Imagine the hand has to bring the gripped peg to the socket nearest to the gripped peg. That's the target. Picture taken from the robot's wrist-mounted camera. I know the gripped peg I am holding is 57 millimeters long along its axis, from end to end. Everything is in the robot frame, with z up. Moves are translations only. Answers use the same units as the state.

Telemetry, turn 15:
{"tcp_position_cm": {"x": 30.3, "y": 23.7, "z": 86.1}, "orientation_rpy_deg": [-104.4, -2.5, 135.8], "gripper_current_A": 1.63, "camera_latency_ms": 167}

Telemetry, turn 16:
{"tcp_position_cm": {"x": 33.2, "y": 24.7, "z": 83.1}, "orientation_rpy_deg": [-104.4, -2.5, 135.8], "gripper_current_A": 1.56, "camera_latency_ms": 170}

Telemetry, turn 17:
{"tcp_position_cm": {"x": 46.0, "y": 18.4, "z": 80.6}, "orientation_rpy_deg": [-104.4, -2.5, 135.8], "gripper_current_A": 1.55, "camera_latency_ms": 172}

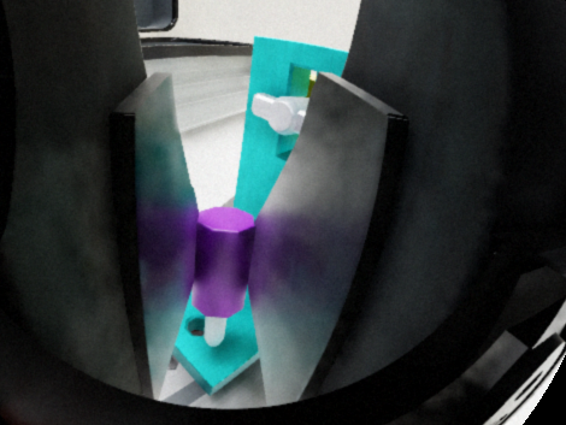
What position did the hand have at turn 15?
{"x": 30.3, "y": 23.7, "z": 86.1}
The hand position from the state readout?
{"x": 46.0, "y": 18.4, "z": 80.6}
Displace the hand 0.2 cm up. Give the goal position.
{"x": 46.0, "y": 18.4, "z": 80.8}
